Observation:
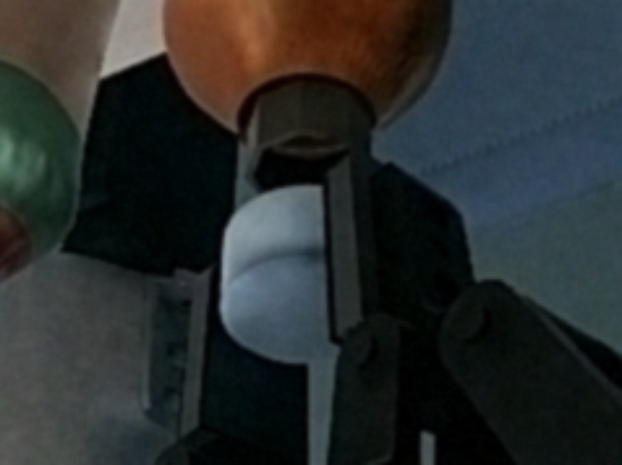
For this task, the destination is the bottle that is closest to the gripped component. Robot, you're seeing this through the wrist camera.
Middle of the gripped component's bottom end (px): (307,240)
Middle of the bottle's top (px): (308,174)
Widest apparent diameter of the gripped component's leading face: 166 px
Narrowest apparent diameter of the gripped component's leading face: 110 px
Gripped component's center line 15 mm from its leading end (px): (309,306)
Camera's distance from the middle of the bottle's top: 18.2 cm
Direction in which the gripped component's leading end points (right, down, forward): [-0.05, -0.59, 0.81]
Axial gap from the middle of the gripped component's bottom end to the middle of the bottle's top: 1.61 cm
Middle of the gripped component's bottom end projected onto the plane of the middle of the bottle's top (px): (307,173)
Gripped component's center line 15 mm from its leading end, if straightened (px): (307,310)
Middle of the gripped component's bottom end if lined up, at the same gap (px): (308,241)
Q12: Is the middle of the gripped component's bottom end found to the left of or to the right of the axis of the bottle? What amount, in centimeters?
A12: Left, 0.02 cm
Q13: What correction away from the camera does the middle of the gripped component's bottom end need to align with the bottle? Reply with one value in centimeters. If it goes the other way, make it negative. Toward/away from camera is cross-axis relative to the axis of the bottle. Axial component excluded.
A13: 0.01
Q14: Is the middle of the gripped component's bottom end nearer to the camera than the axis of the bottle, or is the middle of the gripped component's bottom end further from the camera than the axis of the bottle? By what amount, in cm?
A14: Nearer, 0.01 cm
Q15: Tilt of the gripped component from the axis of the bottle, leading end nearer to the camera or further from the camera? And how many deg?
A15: Further, 4 deg
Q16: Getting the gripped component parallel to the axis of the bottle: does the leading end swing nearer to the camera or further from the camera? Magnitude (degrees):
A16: Nearer, 4 deg
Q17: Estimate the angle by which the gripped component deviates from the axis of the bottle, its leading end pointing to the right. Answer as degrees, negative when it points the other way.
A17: -1
